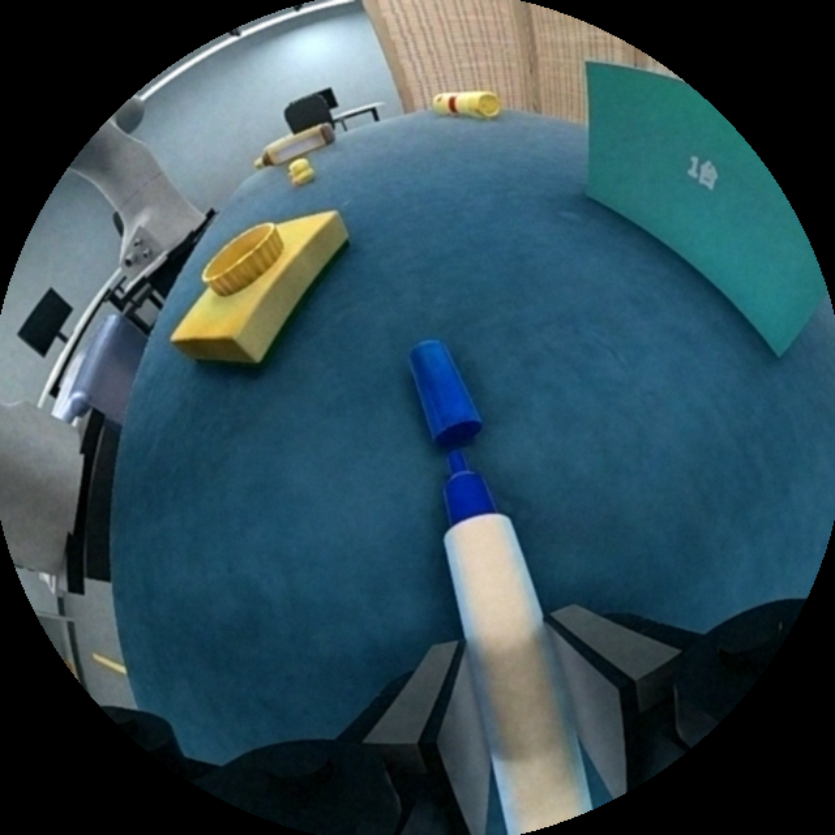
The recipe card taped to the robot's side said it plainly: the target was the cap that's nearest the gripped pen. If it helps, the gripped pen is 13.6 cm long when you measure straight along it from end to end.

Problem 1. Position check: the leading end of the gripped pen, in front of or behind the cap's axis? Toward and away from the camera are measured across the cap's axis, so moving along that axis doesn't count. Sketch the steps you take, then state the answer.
Leading end at (454,455), cap at (458,434)
Gap along the axis ≈ 6.3 mm
Pushed straight in, it lands at (447,434)
Its miss has a component of 3.7 px toward the viewer
Scale that way ≈ 1.46 px/mm
Offset = 3.7 / 1.46 = 2.5 mm
So: in front
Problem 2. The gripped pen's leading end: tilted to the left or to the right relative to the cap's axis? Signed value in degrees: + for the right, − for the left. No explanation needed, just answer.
2
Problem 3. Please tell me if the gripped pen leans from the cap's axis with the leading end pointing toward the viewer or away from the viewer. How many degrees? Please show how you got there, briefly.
If it were straight, the gripped pen would be seen about 71° from end-on
It's seen about 51° from end-on
Its back end leans 71 - 51 = 20° toward the viewer, so its leading end points away from the viewer
So: away, 20 degrees
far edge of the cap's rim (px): (461,442)
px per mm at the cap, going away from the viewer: 1.4
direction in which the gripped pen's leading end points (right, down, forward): [-0.14, -0.65, 0.74]
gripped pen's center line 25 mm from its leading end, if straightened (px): (486,547)
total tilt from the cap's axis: 20 degrees
